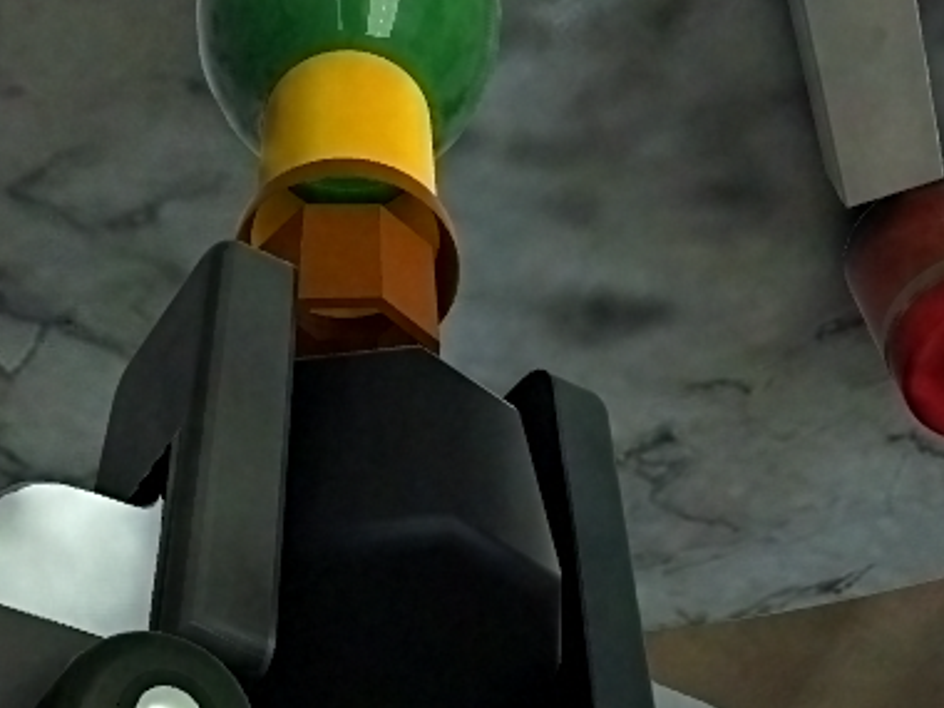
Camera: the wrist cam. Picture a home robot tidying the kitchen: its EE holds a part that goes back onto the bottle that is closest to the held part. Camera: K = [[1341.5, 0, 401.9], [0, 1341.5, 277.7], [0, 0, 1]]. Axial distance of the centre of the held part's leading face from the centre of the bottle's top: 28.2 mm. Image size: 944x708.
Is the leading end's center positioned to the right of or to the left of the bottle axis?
Right
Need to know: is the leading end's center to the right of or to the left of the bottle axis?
Right
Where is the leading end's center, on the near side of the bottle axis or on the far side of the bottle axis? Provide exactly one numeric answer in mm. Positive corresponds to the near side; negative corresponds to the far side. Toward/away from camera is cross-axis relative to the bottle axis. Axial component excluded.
13.5
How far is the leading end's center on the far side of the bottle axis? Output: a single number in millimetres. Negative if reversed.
-13.5
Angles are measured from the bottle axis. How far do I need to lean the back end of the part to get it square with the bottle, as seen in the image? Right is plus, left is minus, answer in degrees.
-3.9°
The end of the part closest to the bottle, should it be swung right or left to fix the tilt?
It should be swung right.
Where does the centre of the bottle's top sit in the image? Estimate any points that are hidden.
(343, 376)
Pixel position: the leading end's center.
(366, 463)
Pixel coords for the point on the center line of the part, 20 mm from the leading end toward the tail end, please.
(386, 652)
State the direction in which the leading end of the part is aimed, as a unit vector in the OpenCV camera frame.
[-0.09, -0.55, 0.83]
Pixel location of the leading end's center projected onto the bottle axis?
(339, 576)
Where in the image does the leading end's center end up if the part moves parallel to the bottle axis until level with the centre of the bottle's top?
(365, 270)
